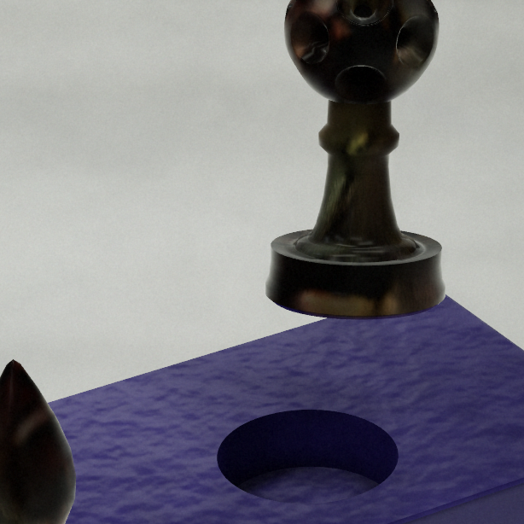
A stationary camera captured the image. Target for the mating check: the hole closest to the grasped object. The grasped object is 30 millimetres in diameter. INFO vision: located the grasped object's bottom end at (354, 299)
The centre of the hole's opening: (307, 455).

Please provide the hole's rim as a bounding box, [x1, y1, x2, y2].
[217, 409, 398, 503]
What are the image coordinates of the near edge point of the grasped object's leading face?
(356, 322)
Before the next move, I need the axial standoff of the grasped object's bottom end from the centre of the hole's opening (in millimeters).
28.7 mm
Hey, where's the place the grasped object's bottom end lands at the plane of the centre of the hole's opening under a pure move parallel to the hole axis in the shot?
(356, 446)
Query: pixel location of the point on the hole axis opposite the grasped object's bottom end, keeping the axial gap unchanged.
(304, 308)
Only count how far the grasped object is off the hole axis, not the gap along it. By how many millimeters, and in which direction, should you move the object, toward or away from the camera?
2.9 mm toward the camera
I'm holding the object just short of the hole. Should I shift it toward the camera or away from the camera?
I should shift it toward the camera.
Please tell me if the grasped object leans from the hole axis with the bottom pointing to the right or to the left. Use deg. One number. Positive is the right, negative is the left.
-2.4
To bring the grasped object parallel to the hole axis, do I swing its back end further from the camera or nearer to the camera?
nearer
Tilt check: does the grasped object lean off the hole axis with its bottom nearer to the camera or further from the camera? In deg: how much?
nearer, 13.7 deg
